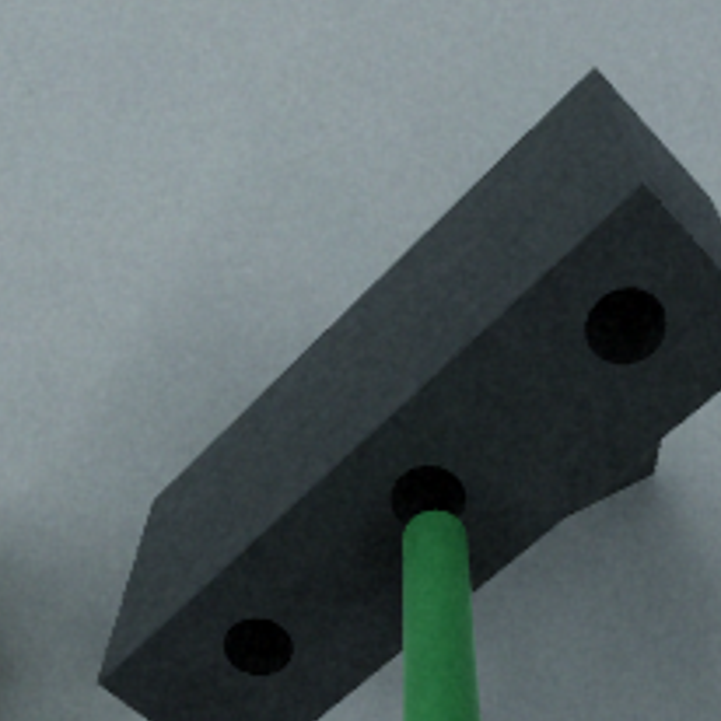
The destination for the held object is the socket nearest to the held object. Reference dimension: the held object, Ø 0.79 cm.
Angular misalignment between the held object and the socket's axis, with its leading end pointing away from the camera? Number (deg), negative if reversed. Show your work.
Leading end at (434, 539)
30 mm back along its center line: (440, 672)
If it were straight, that would be at (436, 681)
The difference has a component of 8.7 px closer to the camera
At about 7.64 px/mm, that's 8.7 / 7.64 = 1.1 mm
Its rear end leans asin(1.1 / 30) = 2° that way, so its leading end points farther from the camera
Answer: 2
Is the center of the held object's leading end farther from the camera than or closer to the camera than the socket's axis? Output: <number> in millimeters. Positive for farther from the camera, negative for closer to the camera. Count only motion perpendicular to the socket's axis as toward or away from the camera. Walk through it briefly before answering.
Leading end at (434, 539), socket at (428, 499)
Gap along the axis ≈ 5.2 mm
Pushed straight in, it lands at (434, 518)
Its miss has a component of 18.9 px farther from the camera
Scale that way ≈ 7.0 px/mm
Offset = 18.9 / 7.0 = 2.7 mm
Answer: 2.7
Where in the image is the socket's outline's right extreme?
(465, 498)
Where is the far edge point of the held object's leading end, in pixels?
(435, 567)
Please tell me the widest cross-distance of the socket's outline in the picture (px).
75
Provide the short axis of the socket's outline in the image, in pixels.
66
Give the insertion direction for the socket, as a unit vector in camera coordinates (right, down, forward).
[0.03, -0.58, 0.81]
